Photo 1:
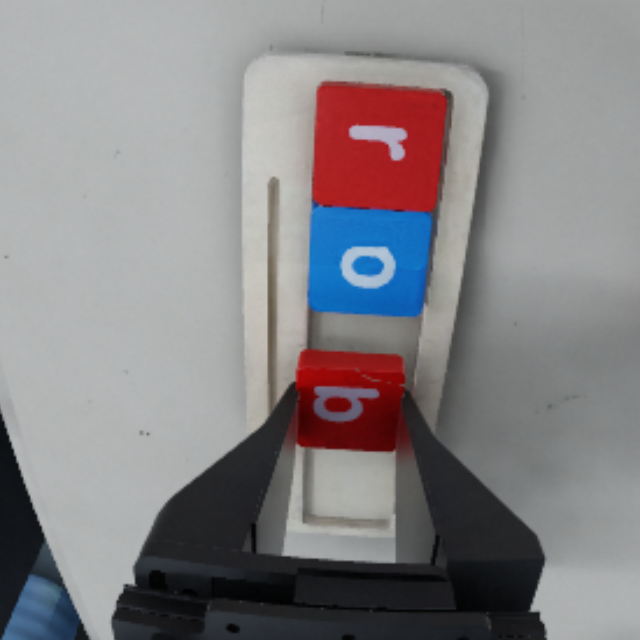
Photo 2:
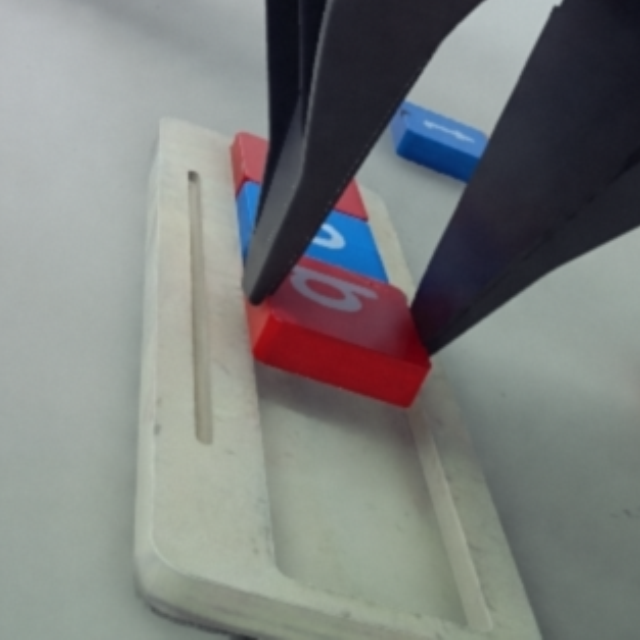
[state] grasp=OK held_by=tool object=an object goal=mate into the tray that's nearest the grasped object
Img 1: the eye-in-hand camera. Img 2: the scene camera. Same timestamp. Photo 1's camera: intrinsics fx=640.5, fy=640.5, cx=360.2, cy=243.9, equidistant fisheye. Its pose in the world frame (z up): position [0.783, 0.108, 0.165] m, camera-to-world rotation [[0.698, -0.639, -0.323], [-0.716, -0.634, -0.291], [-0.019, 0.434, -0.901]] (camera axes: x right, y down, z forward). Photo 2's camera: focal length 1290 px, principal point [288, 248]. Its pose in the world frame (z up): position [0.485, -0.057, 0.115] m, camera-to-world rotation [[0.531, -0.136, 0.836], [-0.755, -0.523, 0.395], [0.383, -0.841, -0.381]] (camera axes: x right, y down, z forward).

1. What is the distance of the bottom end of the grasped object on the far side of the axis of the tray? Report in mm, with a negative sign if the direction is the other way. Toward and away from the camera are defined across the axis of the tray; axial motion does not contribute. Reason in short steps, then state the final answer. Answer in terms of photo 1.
Photo 1: leading end at [349, 393], tray at [355, 429]
Photo 2: leading end at [323, 342], tray at [344, 405]
Let g be the gap along the axis, d the offset away from photo 1's camera, and s the offset to the right in photo 1
s ≈ -2.5 mm
In photo 1 it looks -11.1 mm out along the axis: 0.67 g + 0.74 d + 0.01 s = -11.1
In photo 2 it looks 8.7 mm out along the axis: 0.89 g - 0.43 d + 0.18 s = 8.7
Solving: g = 2.1 mm, d = -16.9 mm
Final answer: -16.9
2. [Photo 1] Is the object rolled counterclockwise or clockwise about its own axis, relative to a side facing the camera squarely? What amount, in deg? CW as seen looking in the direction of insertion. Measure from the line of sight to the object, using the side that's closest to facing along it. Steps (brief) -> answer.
Across its leading end, its midline runs from [298, 390] to [400, 396]
Square to the camera, that would run from [298, 390] to [400, 395]
So it's rolled about 1° clockwise
Final answer: clockwise, 1°
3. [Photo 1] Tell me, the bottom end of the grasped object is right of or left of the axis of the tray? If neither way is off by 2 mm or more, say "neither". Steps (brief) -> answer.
Leading end at [349, 393], tray at [355, 429]
Gap along the axis ≈ 2.1 mm
Pushed straight in, it lands at [349, 389]
Its miss has a component of 8.0 px left
Scale that way ≈ 3.15 px/mm
Offset = 8.0 / 3.15 = 2.5 mm
Final answer: left
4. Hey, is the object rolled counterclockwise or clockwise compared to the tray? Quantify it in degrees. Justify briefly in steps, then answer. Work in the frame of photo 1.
Across its leading end, its midline runs from [298, 390] to [400, 396]
Matched to the tray, that would run from [298, 389] to [400, 396]
So it's rolled about 1° counterclockwise
Final answer: counterclockwise, 1°
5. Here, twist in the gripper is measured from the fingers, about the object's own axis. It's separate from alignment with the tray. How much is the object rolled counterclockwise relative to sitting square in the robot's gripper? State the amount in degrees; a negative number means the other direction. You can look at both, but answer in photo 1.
1
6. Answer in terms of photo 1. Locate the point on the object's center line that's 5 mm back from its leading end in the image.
[349, 403]
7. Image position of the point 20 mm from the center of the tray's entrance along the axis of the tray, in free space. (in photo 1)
[354, 473]
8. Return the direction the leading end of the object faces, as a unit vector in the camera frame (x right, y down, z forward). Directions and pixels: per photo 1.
[0.01, -0.43, 0.91]
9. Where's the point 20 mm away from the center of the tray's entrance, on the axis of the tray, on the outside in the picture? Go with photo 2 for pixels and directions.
[390, 312]
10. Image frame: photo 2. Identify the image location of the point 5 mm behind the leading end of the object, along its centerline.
[333, 320]
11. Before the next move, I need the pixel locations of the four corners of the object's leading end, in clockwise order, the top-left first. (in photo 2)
[240, 278], [384, 325], [413, 412], [251, 361]
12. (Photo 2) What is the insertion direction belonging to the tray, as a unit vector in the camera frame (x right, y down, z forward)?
[-0.38, 0.84, 0.38]
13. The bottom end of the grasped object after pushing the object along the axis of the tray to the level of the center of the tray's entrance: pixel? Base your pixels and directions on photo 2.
[318, 351]
